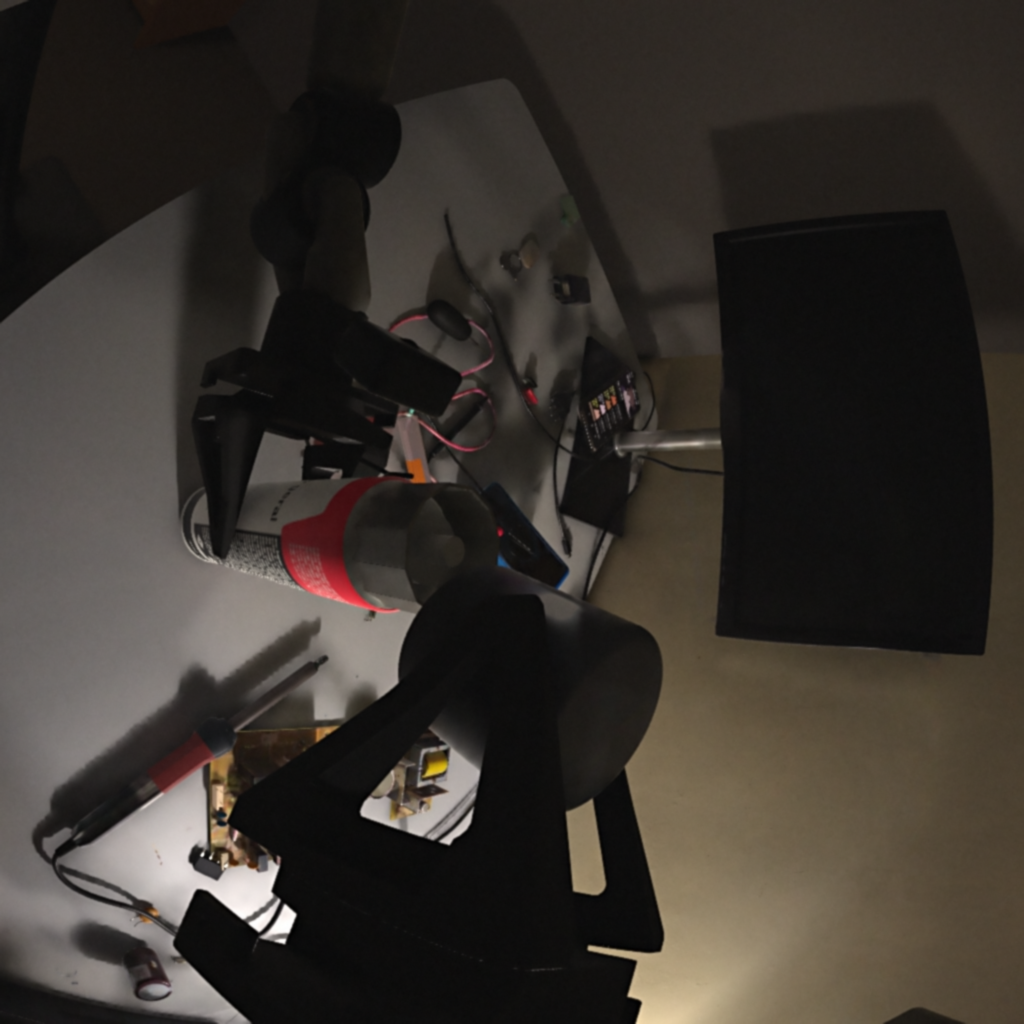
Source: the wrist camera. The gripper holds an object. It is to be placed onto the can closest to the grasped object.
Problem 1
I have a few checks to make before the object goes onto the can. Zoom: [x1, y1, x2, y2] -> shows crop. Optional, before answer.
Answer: [240, 460, 720, 940]
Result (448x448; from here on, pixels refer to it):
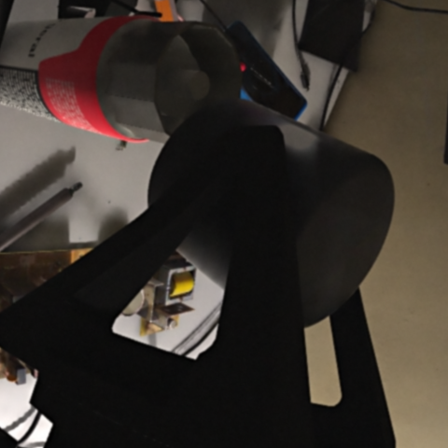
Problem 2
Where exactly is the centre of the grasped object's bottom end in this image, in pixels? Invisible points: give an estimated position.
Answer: (219, 177)
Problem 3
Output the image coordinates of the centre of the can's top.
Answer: (202, 85)
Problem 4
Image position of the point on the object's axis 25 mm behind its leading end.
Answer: (273, 211)
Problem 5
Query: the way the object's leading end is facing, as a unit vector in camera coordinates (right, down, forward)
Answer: [-0.67, -0.21, 0.72]
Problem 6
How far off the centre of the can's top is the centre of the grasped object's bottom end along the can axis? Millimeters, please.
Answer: 22 mm
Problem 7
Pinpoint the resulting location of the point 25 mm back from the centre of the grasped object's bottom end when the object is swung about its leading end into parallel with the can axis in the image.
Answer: (284, 193)
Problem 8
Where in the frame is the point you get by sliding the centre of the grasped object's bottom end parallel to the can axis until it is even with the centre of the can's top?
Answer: (172, 165)
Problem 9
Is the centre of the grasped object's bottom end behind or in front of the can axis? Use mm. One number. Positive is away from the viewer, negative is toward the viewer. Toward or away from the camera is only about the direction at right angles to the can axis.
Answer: -8
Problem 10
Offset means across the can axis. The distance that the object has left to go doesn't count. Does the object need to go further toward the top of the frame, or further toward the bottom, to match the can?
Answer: Further toward the top
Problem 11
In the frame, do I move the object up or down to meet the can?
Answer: up
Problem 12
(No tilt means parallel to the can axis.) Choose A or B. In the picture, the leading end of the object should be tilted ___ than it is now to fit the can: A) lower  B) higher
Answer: A
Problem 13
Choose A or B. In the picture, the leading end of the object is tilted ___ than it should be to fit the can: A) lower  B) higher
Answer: B
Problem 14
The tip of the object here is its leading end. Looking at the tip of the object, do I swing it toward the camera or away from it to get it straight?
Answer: Toward
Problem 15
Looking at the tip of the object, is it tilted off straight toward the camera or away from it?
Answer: Away
